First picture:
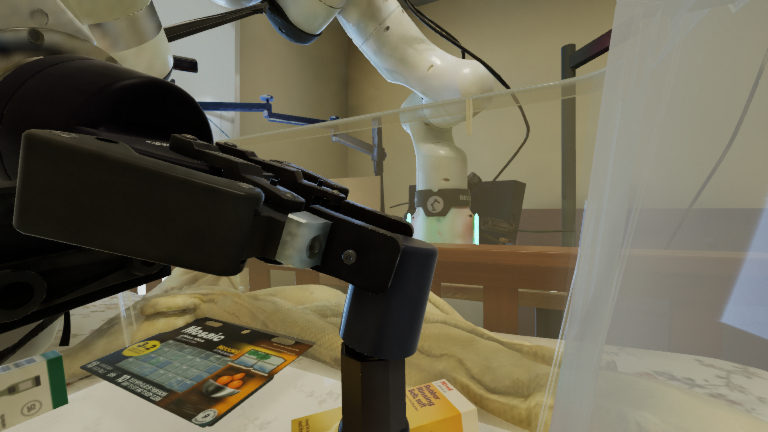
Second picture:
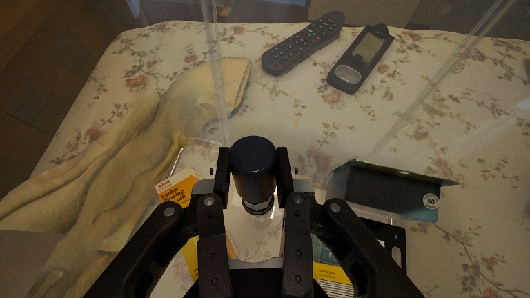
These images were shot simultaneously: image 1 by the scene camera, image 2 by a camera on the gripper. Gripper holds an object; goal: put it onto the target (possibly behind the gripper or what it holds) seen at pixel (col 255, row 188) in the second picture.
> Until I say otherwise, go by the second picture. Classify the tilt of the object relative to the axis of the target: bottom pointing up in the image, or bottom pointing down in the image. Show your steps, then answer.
Bottom at (256, 183)
30 mm back along its center line: (253, 163)
If it were straight, that would be at (253, 172)
The difference has a component of 9.0 px up in the image
At about 1.31 px/mm, that's 9.0 / 1.31 = 6.9 mm
Its top leans asin(6.9 / 30) = 13° that way, so its bottom points down in the image
So: Down
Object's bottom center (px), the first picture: (378, 337)
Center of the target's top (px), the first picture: (371, 345)
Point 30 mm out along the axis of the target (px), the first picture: (370, 277)
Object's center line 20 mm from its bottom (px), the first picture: (387, 292)
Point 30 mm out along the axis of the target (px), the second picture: (253, 178)
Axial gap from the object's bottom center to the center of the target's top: 4.2 mm
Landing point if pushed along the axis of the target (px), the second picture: (256, 184)
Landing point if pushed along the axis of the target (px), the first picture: (378, 346)
